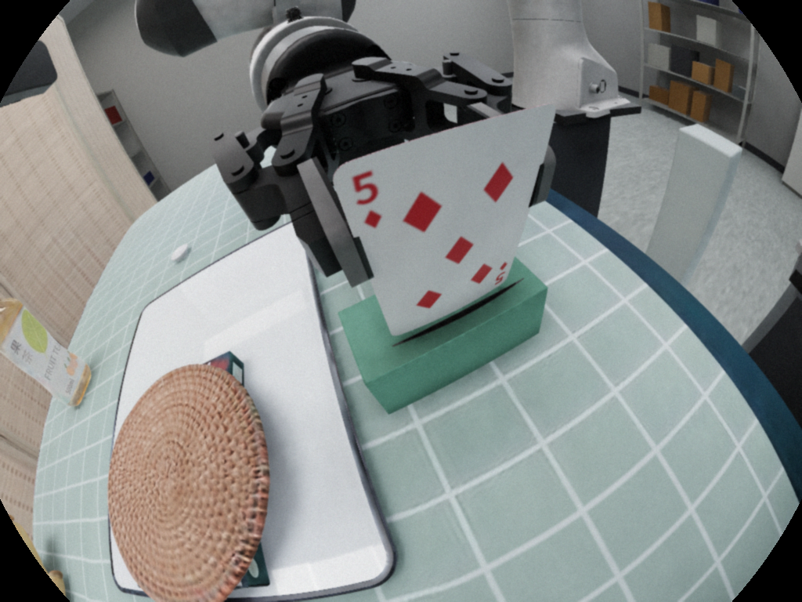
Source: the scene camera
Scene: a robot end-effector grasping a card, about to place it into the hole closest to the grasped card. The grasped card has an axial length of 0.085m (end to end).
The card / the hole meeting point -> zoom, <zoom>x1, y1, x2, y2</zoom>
<zoom>250, 10, 670, 430</zoom>
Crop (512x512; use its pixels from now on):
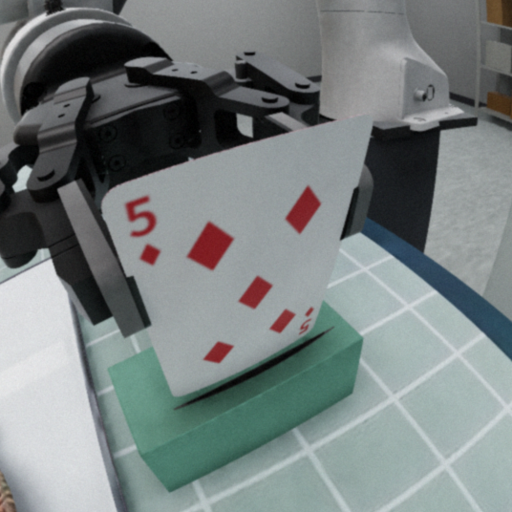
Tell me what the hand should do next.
Tilt the card's top 6.7° to the left and 13.9° further from the camera, pivoting on its lower end. Shift the card 4.3 mm to the right and 0.9 mm nearer to the camera. Then push it straight in.
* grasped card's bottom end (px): [248, 364]
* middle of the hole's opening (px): [261, 368]
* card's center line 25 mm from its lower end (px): [251, 327]
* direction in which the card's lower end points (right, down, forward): [0.11, 0.45, 0.89]
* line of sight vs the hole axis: 37.6°
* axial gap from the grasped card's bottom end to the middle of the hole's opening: 2.2 mm
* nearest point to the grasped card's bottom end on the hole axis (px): [260, 365]
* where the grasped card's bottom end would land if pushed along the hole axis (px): [248, 368]
